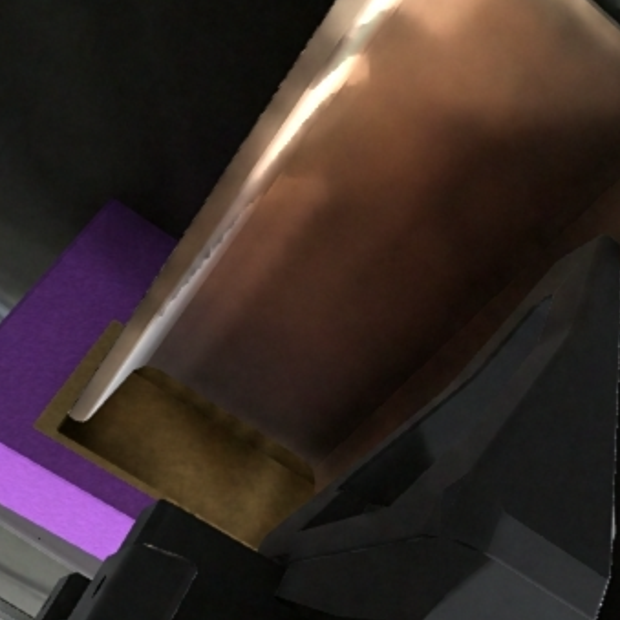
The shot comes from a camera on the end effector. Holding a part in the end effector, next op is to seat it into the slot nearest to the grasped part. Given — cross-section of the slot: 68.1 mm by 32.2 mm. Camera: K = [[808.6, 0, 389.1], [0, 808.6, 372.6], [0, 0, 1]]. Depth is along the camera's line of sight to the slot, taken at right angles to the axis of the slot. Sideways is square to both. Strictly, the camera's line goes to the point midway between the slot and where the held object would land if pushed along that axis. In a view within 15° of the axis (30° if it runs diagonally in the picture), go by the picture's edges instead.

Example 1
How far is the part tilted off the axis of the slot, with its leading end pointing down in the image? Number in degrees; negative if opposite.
3

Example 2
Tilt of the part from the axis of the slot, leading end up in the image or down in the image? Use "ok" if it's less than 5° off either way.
ok
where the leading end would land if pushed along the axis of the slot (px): [211, 453]
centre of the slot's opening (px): [212, 453]

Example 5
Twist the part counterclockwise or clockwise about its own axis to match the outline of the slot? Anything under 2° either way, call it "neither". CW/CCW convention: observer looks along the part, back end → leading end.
neither
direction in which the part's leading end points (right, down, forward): [-0.58, 0.57, 0.58]
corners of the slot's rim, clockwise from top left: [125, 334], [342, 473], [300, 574], [55, 430]

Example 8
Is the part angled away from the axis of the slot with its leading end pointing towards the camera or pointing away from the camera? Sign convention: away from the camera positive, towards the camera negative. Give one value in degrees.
-11

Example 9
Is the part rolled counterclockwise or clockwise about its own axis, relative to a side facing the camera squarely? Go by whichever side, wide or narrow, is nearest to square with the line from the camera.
counterclockwise
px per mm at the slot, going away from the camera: 3.5
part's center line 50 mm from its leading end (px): [328, 322]
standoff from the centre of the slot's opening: 5.6 mm
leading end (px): [219, 445]
